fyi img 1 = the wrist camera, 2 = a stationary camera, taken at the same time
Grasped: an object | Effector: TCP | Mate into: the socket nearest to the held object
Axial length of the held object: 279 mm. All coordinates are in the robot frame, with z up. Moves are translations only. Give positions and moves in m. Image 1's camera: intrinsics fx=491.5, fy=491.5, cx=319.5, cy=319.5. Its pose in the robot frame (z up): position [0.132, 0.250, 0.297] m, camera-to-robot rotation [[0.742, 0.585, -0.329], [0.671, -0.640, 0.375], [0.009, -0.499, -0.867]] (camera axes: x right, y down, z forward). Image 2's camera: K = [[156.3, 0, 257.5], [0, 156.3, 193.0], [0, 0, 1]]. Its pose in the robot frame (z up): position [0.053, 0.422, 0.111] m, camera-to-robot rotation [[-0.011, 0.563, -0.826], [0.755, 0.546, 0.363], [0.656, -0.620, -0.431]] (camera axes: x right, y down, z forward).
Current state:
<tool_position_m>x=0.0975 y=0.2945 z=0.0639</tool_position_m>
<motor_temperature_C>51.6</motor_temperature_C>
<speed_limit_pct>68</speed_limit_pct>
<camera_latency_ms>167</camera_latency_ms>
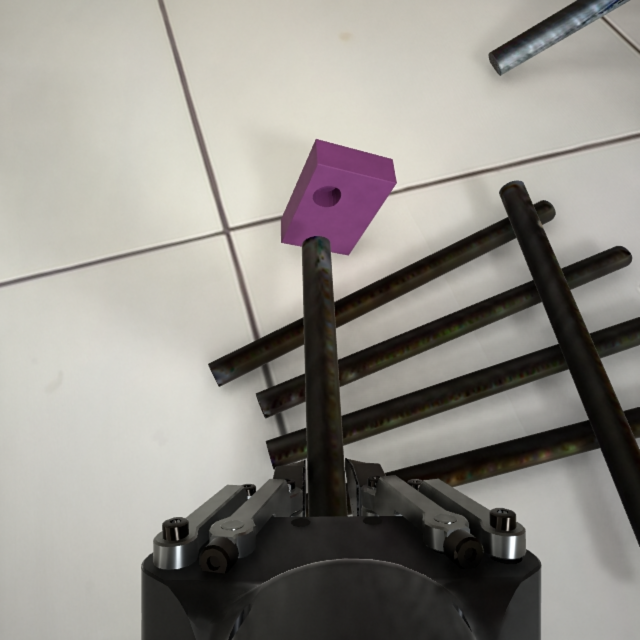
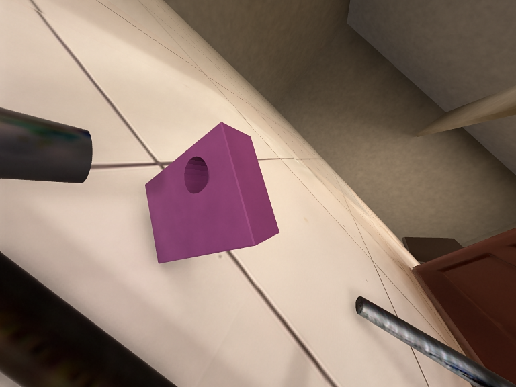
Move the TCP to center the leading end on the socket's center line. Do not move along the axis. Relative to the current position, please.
x=0.0061 y=0.0061 z=0.0051
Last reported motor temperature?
51.6 C
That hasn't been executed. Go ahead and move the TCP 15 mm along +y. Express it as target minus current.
x=0.0000 y=0.0150 z=0.0000
